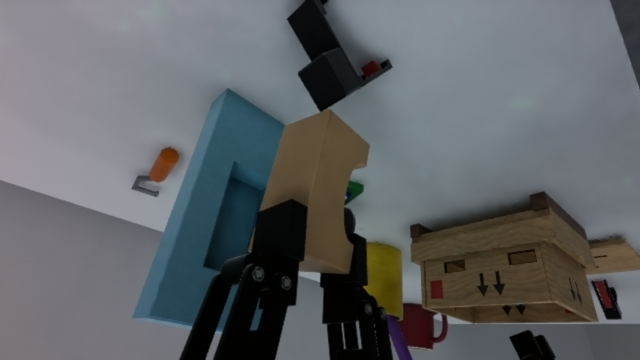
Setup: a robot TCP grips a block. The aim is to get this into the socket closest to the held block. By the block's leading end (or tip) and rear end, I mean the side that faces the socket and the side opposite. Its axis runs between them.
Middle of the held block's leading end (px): [291, 197]
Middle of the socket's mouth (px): [244, 219]
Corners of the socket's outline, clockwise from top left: [233, 160], [276, 182], [255, 282], [202, 266]
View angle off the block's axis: 42.9°
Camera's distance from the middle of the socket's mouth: 18.7 cm
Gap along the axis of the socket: 43.0 mm
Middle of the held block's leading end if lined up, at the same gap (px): [294, 199]
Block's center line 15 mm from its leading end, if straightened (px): [313, 188]
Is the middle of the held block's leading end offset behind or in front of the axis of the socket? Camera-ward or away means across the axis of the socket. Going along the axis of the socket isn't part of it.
In front
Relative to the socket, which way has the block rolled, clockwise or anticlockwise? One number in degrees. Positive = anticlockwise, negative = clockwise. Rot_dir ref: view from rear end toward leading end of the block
0.1
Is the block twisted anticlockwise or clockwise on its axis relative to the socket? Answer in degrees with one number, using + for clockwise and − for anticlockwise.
-0.1
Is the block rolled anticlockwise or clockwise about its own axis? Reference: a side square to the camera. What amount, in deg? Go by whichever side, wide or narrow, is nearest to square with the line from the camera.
30.9° clockwise
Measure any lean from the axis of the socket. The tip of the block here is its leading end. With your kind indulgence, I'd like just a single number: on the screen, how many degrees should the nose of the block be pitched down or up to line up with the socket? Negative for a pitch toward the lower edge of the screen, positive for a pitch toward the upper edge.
-8.8°
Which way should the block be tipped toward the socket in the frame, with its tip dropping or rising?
dropping
